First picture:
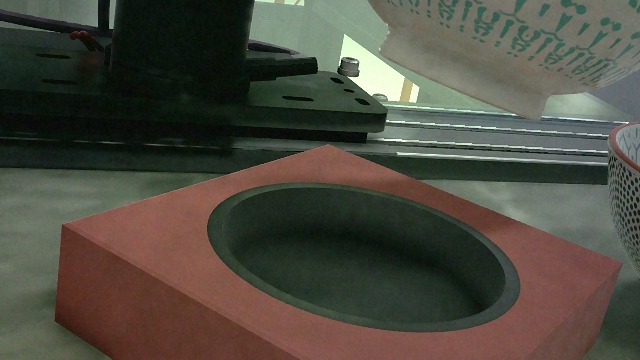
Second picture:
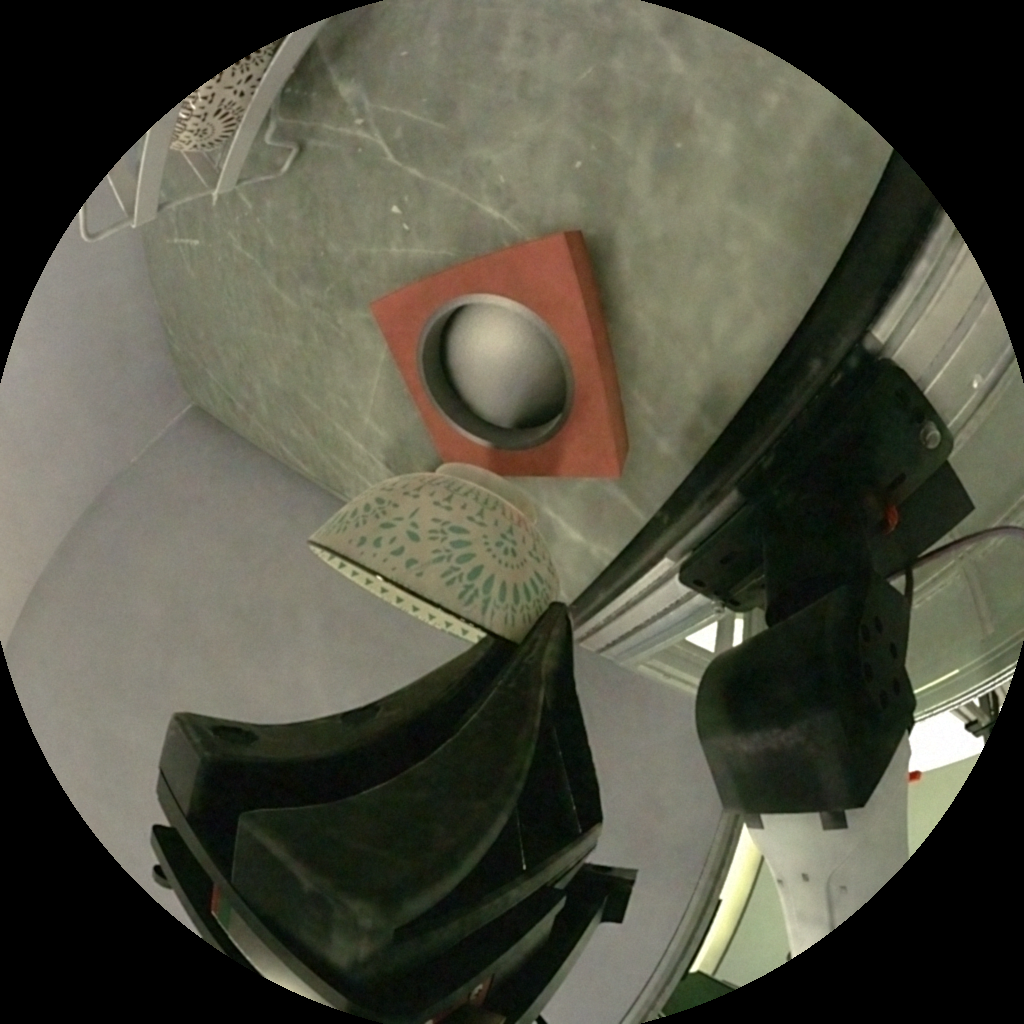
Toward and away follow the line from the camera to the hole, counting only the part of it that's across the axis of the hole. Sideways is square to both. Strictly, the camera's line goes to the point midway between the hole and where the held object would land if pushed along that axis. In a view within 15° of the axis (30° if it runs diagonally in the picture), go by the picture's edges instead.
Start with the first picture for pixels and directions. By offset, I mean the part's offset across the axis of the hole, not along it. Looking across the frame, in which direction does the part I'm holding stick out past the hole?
To the right.

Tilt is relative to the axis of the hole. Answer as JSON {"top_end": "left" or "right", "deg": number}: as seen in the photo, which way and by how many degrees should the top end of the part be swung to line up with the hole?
{"top_end": "left", "deg": 10}

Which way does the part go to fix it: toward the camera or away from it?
Toward the camera, 40.0 mm.

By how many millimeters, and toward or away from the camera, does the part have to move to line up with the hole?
40.0 mm toward the camera.

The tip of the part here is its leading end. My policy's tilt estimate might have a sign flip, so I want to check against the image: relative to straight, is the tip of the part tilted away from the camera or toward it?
The tip is tilted toward the camera.

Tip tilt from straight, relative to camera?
10° toward the camera.
